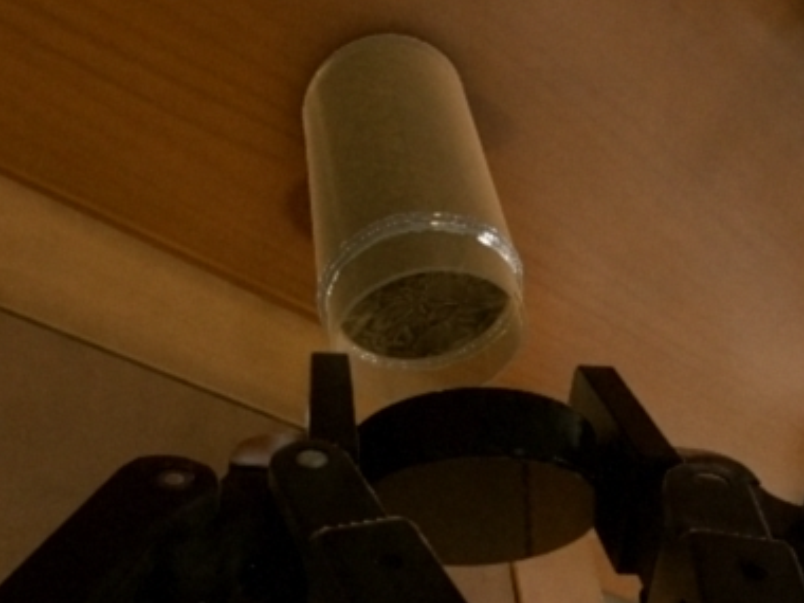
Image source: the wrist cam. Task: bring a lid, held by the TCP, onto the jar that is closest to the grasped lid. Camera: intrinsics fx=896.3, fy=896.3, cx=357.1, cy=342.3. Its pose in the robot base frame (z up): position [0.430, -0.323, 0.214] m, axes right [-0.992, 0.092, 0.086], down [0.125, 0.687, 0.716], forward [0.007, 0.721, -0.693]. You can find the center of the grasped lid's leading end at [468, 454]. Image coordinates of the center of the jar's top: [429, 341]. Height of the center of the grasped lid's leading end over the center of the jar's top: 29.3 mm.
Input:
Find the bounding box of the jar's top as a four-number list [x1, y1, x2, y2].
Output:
[330, 266, 528, 405]
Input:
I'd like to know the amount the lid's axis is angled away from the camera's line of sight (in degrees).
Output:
61.3 deg
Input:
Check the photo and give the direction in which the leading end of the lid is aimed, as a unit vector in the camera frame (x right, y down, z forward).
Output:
[0.00, -0.81, 0.59]
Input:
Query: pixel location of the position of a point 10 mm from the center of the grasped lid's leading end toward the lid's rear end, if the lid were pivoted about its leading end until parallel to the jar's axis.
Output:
[478, 501]
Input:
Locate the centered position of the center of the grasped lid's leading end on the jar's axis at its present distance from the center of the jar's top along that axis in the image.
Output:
[452, 458]
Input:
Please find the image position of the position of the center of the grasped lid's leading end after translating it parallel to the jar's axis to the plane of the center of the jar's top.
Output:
[443, 338]
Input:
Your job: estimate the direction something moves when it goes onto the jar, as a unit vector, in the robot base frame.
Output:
[0.00, 0.00, -1.00]
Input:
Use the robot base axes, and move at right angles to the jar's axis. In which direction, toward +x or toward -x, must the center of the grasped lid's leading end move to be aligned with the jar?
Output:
+x
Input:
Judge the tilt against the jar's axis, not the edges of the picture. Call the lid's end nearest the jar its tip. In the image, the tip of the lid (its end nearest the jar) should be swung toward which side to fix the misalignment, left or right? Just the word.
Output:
left
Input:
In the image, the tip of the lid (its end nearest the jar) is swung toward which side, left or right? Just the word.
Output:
right
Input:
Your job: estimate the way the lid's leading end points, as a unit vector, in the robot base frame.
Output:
[-0.10, -0.13, -0.99]
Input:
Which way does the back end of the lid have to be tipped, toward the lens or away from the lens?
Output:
Toward the lens
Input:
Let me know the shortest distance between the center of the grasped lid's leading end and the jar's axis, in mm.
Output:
2.9 mm
